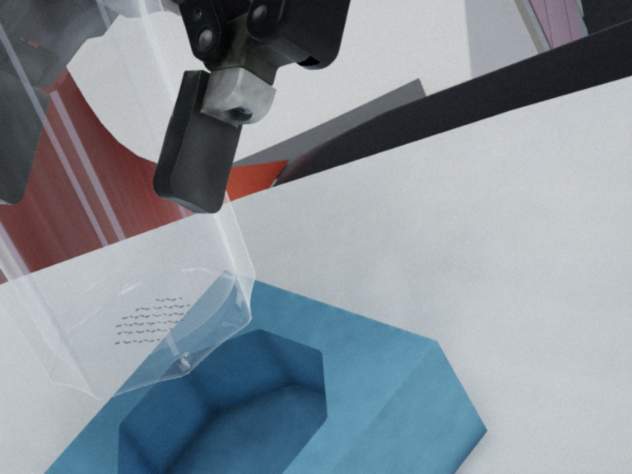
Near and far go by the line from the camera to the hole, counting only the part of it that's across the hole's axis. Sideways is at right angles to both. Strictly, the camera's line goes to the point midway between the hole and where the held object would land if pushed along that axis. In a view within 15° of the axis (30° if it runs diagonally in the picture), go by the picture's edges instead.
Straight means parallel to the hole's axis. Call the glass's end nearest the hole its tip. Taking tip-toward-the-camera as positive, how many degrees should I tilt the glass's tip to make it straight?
-8 degrees

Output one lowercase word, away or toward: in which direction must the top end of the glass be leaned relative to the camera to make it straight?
toward

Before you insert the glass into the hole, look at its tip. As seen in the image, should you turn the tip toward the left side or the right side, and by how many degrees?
The right side, 8 degrees
